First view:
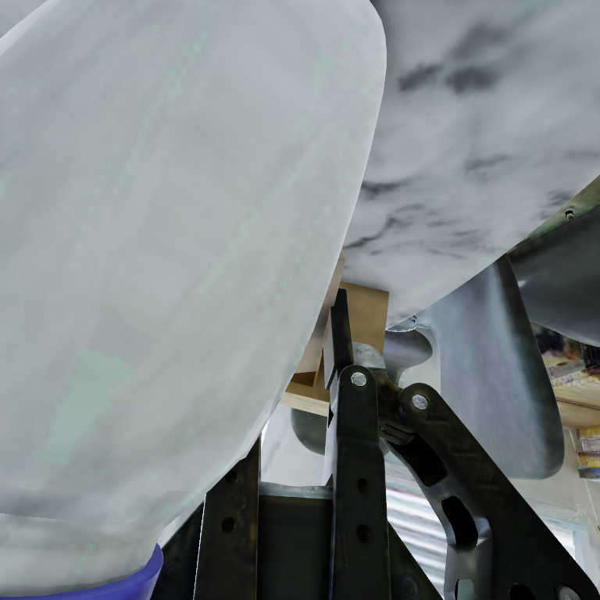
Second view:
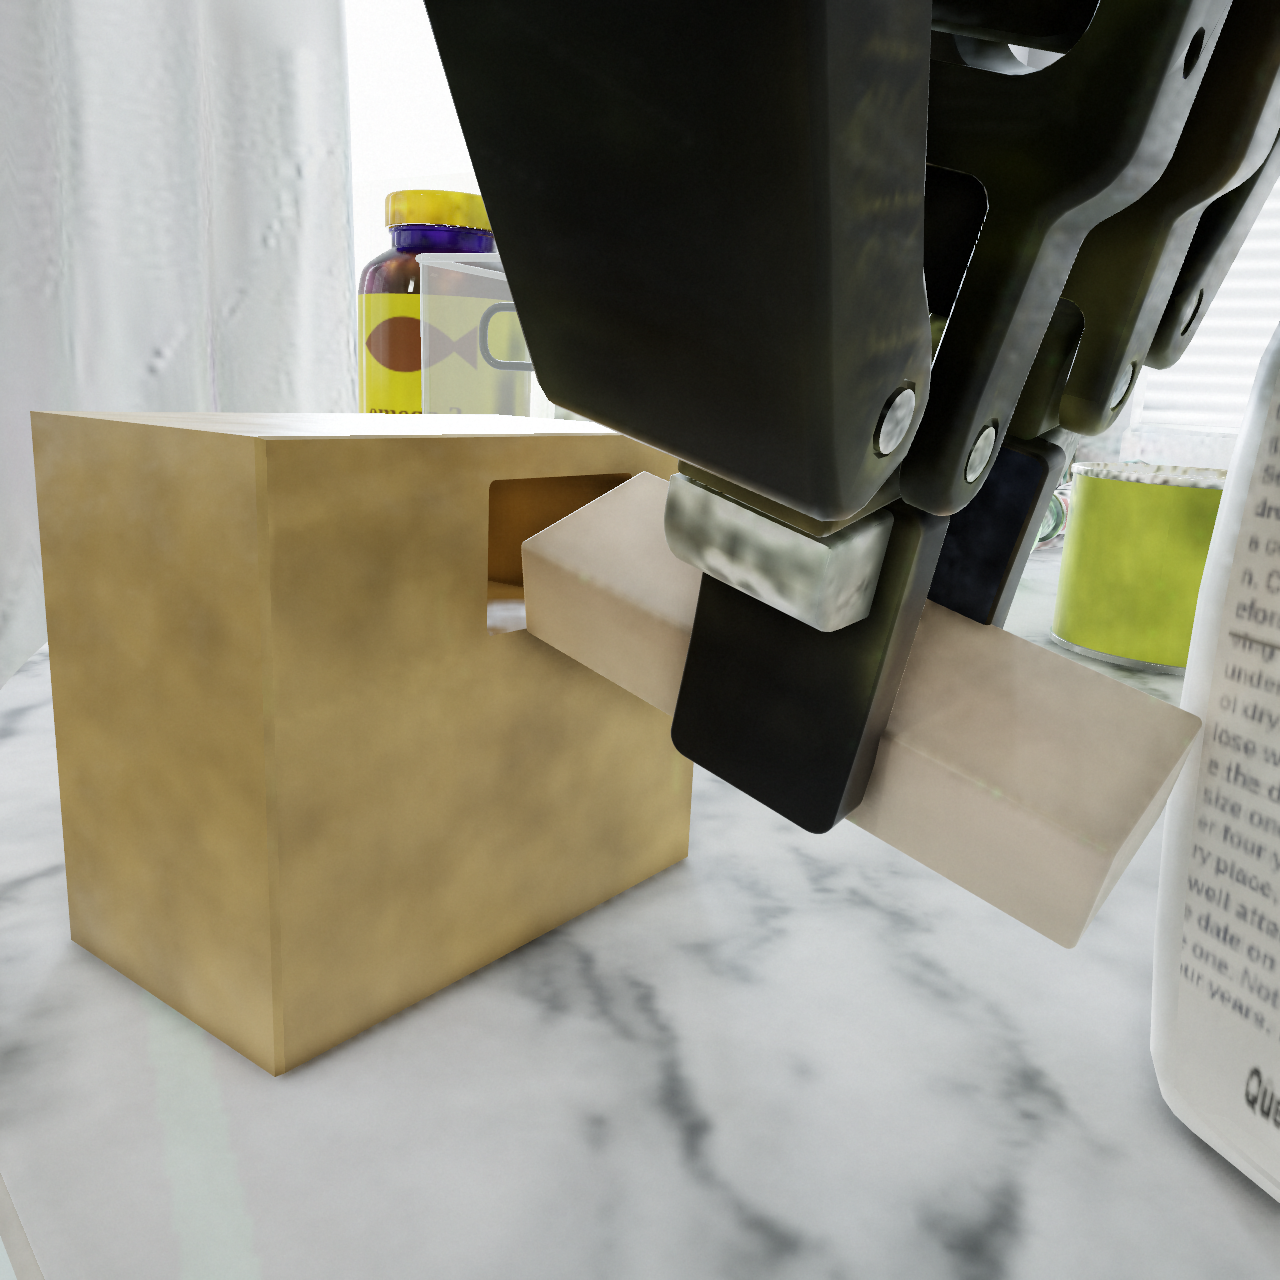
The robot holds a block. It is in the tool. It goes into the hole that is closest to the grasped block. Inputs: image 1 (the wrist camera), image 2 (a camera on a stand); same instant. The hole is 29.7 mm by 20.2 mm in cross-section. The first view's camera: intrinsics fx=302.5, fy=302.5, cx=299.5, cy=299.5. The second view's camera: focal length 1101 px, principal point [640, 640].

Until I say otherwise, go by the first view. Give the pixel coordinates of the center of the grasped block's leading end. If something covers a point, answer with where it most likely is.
[291, 361]
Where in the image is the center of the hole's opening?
[292, 362]
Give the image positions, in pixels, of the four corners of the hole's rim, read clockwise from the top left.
[270, 339], [322, 351], [314, 387], [260, 374]
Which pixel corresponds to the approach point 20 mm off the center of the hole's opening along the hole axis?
[292, 350]
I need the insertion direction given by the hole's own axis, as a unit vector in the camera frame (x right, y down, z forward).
[-0.04, 0.46, 0.89]
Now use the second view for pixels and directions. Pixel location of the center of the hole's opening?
[564, 549]
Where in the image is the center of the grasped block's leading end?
[584, 548]
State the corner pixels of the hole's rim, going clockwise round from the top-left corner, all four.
[489, 480], [632, 472], [626, 607], [486, 636]
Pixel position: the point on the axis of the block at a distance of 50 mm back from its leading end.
[907, 713]
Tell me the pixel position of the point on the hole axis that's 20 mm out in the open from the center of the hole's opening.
[682, 569]
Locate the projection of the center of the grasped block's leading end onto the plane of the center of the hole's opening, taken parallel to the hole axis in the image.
[564, 545]
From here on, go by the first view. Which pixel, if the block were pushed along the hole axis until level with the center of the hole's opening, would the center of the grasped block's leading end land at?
[291, 363]
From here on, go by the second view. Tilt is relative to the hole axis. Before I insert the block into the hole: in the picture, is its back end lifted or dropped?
Dropped
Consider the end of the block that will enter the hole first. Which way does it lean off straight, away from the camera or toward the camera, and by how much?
Toward the camera, 3°
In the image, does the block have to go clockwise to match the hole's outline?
Yes.
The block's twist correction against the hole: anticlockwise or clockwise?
The twist correction is clockwise.
